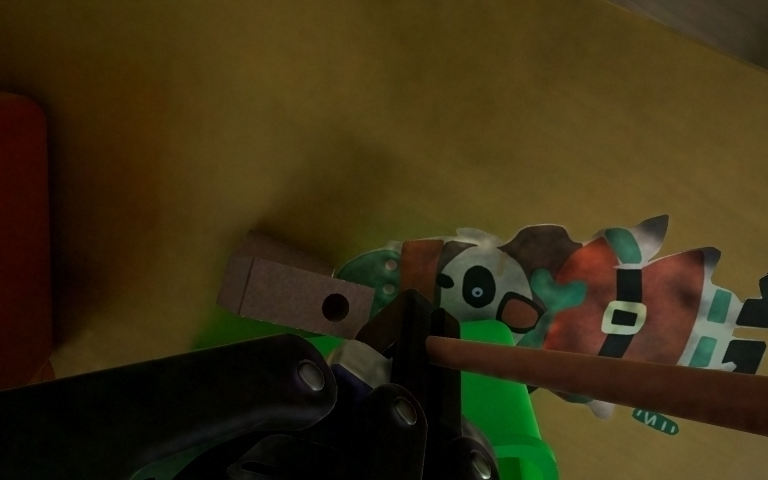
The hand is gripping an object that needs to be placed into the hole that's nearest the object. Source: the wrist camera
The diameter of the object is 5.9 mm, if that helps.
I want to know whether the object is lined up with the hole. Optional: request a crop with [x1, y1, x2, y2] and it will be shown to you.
[270, 250, 430, 410]
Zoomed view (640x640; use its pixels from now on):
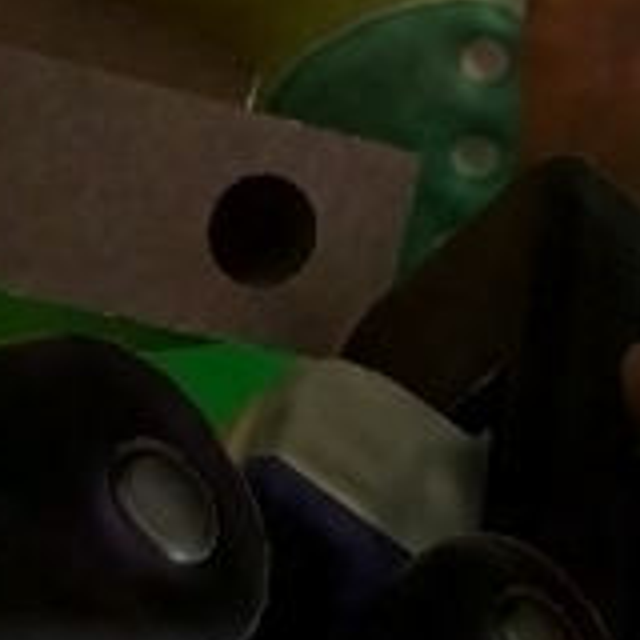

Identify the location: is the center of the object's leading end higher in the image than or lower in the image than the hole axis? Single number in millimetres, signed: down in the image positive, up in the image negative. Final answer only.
+6.0

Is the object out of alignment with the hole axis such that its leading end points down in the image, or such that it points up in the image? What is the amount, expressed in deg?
Can't tell exactly from this view: probably between 22.0° up and 12.0° down. I'd look again from closer, or from another side.

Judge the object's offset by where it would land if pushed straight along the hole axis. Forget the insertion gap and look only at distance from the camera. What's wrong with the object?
Too far from the camera.

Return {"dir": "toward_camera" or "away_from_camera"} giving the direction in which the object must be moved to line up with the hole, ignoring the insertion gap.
{"dir": "toward_camera"}
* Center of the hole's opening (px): (263, 231)
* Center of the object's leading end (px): (366, 353)
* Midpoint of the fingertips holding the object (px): (552, 302)
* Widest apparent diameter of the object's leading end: 86 px
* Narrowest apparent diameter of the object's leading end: 77 px
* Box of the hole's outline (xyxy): [207, 173, 317, 289]
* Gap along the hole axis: 2.5 mm
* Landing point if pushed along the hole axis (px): (354, 348)
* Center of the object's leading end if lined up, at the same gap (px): (274, 233)
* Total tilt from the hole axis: 3.6°
